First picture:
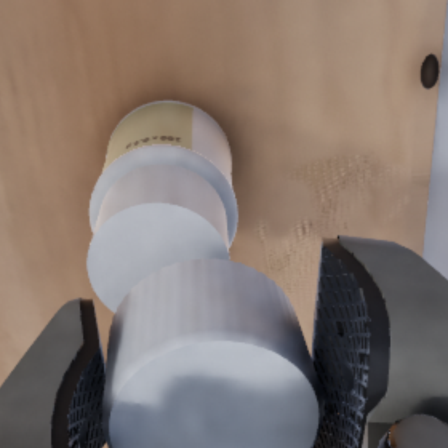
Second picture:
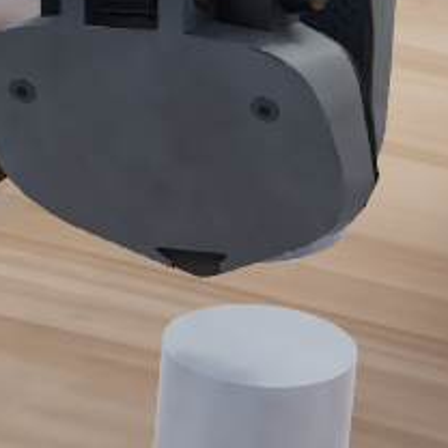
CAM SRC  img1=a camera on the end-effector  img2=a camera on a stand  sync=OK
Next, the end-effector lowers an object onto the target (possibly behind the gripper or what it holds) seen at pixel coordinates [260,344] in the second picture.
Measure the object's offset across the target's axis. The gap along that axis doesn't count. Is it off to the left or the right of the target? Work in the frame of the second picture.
left
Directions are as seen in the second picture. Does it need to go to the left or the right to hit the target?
right
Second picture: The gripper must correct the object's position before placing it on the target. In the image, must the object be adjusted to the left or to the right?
To the right
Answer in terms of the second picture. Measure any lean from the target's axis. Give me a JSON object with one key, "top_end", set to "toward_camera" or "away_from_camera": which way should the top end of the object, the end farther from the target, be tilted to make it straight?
{"top_end": "away_from_camera"}
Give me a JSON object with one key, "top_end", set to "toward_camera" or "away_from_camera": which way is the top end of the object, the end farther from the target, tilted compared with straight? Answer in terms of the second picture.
{"top_end": "toward_camera"}
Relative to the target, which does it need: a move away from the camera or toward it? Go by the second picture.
away
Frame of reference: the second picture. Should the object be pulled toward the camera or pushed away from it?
pushed
